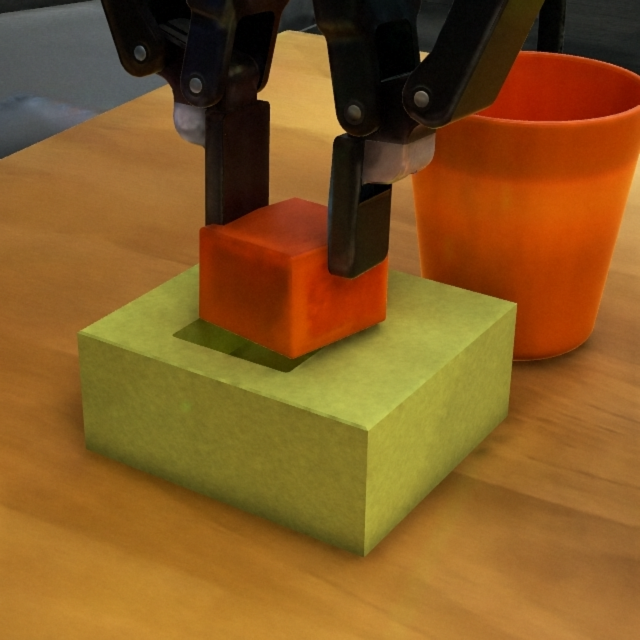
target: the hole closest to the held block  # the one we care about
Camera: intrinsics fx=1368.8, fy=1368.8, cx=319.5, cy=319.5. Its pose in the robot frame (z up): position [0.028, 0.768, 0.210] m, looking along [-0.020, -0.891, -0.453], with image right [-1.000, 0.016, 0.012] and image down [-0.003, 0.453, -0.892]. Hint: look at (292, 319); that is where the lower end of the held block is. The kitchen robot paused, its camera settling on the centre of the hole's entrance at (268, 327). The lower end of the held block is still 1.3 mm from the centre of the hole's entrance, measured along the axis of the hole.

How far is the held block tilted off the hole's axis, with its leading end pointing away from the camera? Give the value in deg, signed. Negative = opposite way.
-3
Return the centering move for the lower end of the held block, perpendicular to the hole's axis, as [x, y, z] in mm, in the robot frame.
[6.7, 1.8, 0.0]
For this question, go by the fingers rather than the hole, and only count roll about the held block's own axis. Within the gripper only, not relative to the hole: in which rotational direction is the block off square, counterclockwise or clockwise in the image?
Clockwise
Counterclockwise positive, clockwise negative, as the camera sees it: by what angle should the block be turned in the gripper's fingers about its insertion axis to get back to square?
13°
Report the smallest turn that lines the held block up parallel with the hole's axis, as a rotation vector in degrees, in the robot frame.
[-3, 0, 0]
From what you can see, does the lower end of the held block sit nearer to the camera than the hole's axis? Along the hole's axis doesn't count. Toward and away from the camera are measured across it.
No
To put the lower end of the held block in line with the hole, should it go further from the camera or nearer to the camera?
Nearer
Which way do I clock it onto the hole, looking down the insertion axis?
Counterclockwise
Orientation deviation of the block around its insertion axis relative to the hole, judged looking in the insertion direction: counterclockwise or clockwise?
clockwise
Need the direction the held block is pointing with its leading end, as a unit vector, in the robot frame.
[0.00, 0.05, -1.00]
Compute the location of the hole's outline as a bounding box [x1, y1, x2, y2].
[170, 286, 362, 373]
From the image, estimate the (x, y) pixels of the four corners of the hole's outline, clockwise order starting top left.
(170, 335), (250, 286), (362, 319), (287, 373)
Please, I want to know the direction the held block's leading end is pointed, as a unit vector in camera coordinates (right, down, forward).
[-0.01, 0.91, 0.41]
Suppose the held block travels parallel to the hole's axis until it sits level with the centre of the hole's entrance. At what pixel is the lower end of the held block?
(292, 324)
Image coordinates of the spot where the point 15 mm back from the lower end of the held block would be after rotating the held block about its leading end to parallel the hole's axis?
(292, 270)
